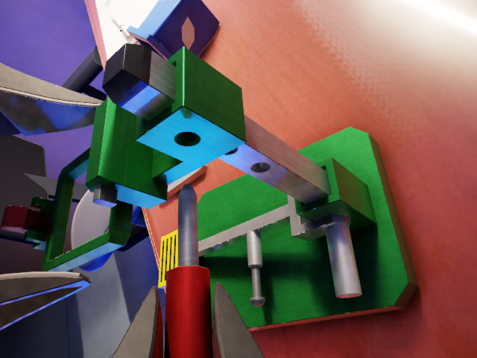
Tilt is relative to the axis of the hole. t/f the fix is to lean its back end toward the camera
false

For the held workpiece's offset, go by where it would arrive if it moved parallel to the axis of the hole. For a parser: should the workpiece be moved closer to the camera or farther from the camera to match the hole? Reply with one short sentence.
It should be moved closer to the camera.

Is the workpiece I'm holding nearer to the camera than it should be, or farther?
It's farther than it should be.
